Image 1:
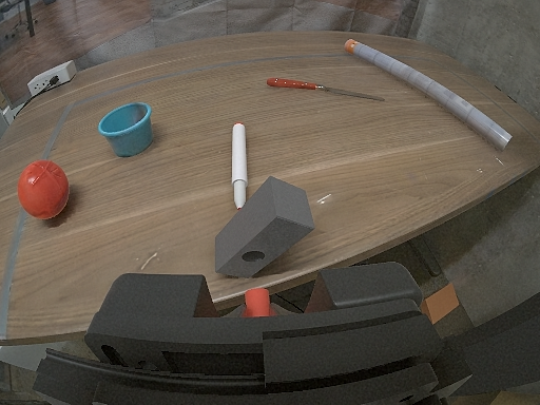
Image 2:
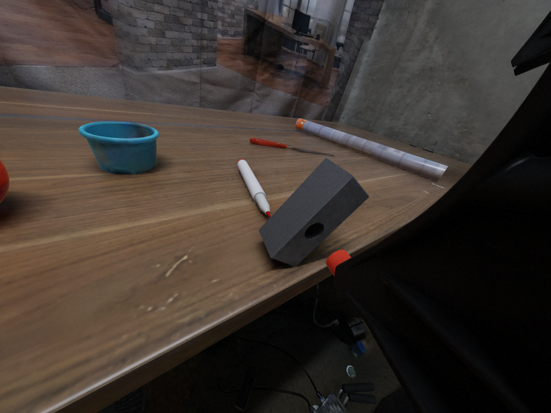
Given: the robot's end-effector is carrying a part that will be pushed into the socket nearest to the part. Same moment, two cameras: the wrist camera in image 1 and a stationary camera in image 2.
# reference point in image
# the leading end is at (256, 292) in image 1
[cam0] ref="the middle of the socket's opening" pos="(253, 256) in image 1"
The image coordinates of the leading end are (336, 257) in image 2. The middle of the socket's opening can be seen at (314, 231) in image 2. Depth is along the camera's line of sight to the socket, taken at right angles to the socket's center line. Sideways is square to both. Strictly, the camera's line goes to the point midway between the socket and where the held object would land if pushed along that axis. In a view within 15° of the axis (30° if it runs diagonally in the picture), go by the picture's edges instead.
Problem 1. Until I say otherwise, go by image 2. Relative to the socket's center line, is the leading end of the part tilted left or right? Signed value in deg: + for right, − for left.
+0.7
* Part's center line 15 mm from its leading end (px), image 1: (258, 314)
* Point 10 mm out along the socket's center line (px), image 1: (254, 269)
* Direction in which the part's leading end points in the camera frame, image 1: [-0.10, -0.77, 0.63]
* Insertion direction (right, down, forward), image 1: [-0.11, -0.77, 0.63]
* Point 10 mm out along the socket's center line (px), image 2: (321, 240)
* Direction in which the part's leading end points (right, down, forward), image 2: [-0.34, -0.57, 0.75]
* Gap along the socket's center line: 26.4 mm
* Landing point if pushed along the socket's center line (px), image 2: (314, 230)
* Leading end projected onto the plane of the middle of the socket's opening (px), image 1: (253, 256)
